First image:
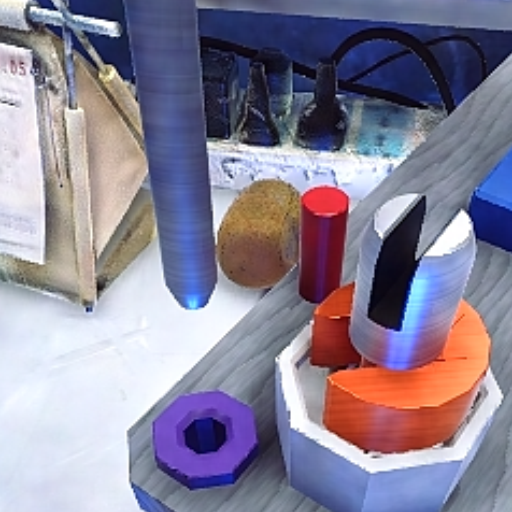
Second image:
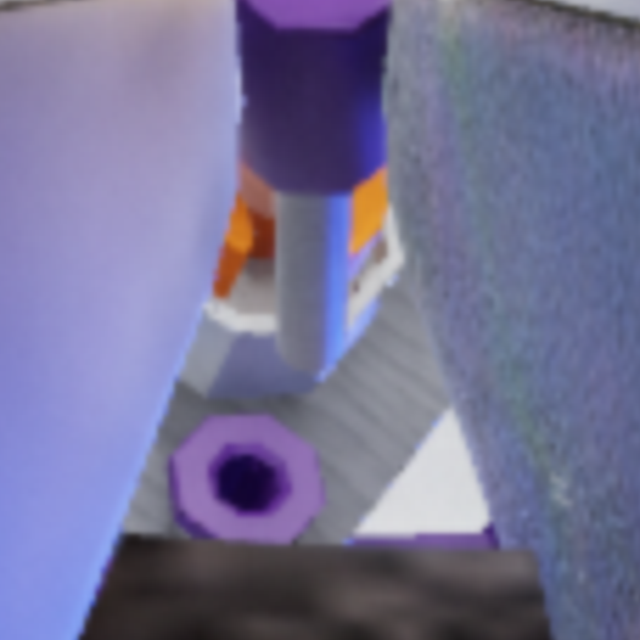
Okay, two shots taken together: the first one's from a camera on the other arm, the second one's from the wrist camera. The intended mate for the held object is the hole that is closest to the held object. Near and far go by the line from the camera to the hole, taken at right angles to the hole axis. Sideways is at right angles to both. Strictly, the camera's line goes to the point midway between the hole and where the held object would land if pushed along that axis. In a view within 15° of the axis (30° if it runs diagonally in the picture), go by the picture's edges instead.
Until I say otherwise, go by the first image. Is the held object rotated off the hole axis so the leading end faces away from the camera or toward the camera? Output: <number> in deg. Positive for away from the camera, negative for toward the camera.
-14

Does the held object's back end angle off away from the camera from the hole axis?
yes
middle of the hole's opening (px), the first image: (204, 431)
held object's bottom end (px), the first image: (194, 303)
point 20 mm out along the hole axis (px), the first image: (190, 354)
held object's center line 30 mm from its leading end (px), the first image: (164, 40)
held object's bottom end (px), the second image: (310, 357)
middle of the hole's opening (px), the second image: (249, 479)
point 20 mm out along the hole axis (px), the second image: (290, 411)
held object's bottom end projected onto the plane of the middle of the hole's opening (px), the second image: (247, 467)
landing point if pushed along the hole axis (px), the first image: (214, 430)
